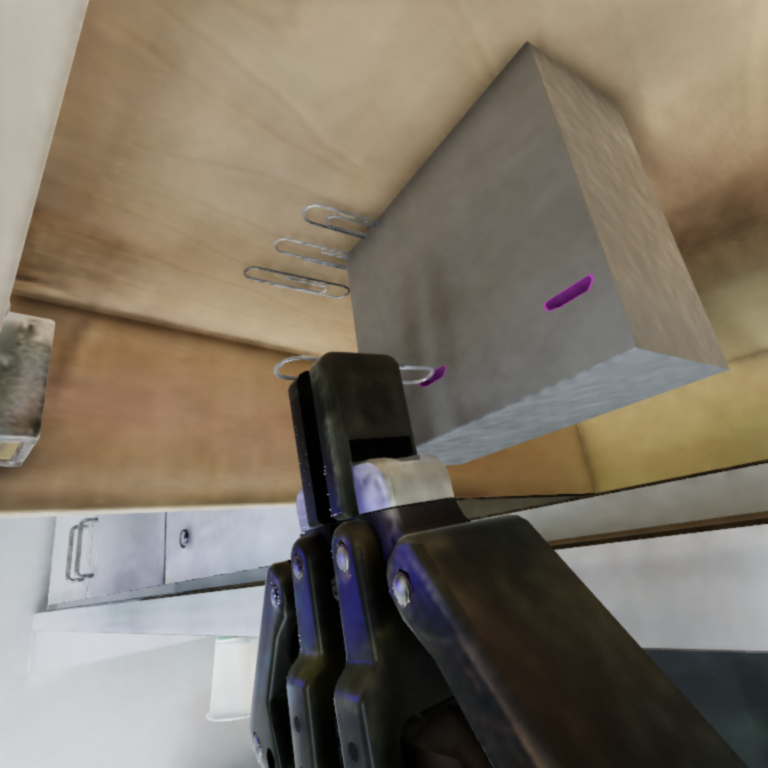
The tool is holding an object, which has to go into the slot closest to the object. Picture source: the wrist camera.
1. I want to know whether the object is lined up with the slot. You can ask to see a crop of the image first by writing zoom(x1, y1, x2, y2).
zoom(400, 320, 500, 420)
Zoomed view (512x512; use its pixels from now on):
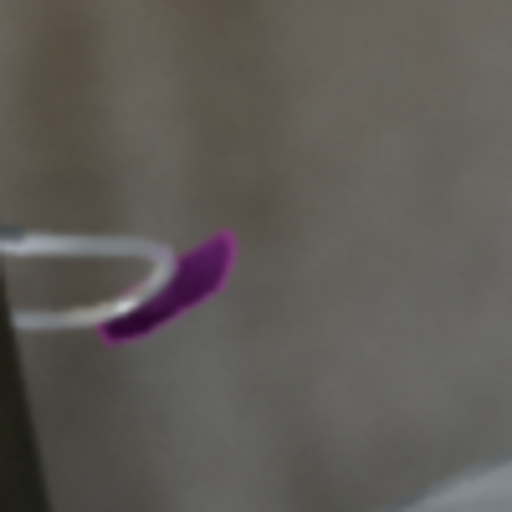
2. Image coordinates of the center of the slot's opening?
(165, 295)
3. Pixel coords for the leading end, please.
(160, 288)
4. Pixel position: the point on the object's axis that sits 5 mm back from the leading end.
(91, 285)
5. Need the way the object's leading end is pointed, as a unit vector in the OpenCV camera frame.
[0.83, 0.02, 0.56]
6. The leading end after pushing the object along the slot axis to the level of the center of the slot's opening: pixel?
(171, 289)
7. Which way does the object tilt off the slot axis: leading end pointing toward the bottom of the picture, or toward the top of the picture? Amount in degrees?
Up, 3°
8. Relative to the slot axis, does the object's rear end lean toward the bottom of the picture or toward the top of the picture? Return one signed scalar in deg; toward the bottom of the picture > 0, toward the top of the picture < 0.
3
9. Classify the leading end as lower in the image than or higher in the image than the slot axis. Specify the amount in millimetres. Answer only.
Higher, 0.4 mm
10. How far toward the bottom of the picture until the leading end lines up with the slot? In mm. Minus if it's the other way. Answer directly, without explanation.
0.4
